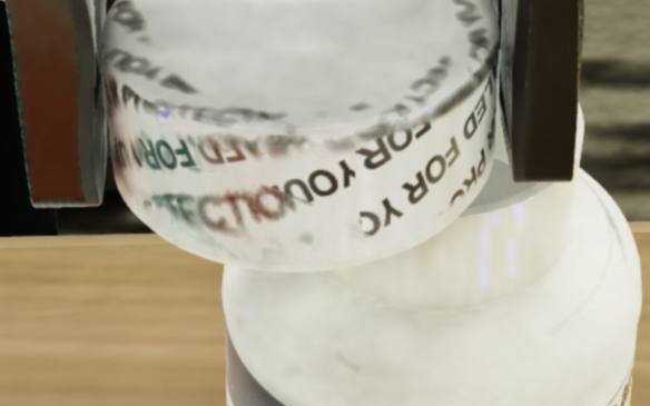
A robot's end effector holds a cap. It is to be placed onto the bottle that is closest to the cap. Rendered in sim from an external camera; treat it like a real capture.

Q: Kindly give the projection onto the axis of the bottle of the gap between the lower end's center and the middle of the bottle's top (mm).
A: 3
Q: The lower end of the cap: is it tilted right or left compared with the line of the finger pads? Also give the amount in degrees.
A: 0 degrees
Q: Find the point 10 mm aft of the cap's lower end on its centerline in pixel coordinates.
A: (302, 83)
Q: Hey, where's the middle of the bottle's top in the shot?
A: (439, 120)
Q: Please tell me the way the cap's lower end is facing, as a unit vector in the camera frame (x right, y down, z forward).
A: [-0.05, 0.83, 0.55]
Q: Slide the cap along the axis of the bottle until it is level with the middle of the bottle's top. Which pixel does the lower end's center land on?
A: (305, 187)
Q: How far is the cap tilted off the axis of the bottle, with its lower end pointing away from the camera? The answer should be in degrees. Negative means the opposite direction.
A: -5
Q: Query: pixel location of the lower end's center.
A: (305, 164)
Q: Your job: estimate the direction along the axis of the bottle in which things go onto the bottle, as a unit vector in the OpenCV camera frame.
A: [-0.08, 0.79, 0.61]
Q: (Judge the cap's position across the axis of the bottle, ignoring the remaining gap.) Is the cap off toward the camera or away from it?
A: toward
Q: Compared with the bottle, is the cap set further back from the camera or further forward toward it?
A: Further forward
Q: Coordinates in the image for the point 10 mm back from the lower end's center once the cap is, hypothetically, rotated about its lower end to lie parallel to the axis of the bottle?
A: (305, 88)
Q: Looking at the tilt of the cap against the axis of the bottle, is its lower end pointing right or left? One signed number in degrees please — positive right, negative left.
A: +2
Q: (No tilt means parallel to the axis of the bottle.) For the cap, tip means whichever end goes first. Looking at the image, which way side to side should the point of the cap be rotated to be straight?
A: Left
